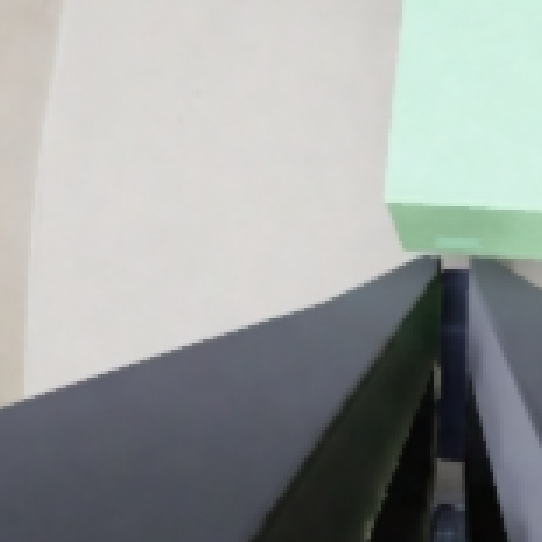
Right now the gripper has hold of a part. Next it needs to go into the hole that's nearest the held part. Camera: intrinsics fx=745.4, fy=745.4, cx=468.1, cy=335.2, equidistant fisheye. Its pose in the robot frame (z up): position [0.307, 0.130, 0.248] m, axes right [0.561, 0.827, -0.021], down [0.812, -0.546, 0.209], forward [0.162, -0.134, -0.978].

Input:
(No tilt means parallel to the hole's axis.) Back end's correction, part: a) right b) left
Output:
b
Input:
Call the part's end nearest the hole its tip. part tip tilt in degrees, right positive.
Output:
-6
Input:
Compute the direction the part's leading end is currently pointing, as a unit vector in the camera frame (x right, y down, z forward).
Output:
[-0.04, -0.99, 0.12]
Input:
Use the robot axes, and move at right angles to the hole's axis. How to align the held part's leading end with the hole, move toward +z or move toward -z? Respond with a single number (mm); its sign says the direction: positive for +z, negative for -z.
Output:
2.7
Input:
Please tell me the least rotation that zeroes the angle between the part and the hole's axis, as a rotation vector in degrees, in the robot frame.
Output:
[2, -1, -6]
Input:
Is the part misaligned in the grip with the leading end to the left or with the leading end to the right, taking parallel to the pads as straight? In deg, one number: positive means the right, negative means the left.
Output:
-4
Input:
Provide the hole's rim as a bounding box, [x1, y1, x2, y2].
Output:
[432, 236, 481, 249]
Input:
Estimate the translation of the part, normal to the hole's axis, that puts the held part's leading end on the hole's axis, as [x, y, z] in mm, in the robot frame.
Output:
[-0.6, 0.7, 2.7]
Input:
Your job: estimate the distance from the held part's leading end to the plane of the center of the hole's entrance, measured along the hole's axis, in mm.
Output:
3.2 mm
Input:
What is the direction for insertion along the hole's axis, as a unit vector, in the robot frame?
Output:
[-0.75, 0.58, -0.31]
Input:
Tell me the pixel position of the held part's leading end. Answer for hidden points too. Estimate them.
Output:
(454, 273)
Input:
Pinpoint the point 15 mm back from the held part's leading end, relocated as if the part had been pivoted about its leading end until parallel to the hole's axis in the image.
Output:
(447, 393)
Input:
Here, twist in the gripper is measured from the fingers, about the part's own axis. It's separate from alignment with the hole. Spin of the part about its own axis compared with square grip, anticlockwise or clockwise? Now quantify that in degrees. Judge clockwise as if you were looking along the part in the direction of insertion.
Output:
Hard to tell from this view: somewhere between 25 degrees clockwise and 15 degrees anticlockwise. I'd look again from closer, or from another side.
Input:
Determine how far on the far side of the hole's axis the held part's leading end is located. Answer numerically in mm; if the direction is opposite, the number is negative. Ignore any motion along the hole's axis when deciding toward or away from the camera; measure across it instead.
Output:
2.8
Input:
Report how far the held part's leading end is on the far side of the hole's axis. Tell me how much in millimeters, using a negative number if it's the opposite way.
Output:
2.8
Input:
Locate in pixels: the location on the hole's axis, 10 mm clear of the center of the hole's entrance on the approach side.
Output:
(452, 324)
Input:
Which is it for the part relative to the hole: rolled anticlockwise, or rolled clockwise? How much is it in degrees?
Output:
Unclear from this view: somewhere between 18 degrees clockwise and 22 degrees anticlockwise. A closer look or another angle would help.
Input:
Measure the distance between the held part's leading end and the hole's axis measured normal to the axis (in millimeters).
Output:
2.8 mm
